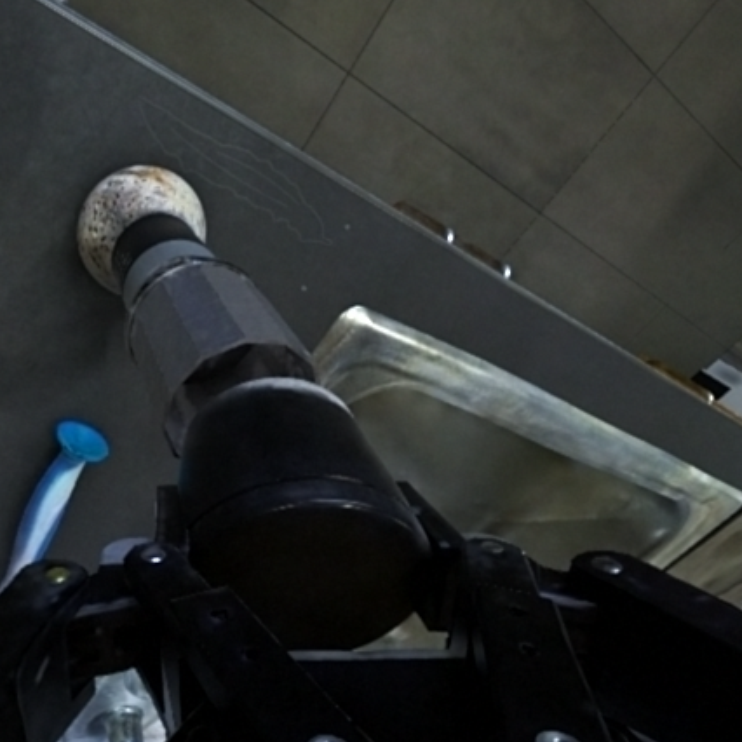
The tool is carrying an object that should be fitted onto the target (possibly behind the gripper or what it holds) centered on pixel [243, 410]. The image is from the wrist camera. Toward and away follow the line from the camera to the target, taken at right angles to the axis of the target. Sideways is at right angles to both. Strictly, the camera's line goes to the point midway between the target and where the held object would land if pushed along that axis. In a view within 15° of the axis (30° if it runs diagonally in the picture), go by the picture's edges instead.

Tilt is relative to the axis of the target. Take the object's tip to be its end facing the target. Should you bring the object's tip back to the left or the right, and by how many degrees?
The left, 11°
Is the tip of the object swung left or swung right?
It's swung right.
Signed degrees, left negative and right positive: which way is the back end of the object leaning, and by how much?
-11°
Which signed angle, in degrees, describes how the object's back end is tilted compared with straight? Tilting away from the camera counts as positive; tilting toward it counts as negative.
-6°
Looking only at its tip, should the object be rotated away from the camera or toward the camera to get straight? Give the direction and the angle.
Toward the camera, 6°
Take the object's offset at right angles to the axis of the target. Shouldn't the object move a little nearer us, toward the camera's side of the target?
Yes
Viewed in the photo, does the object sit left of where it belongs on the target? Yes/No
No
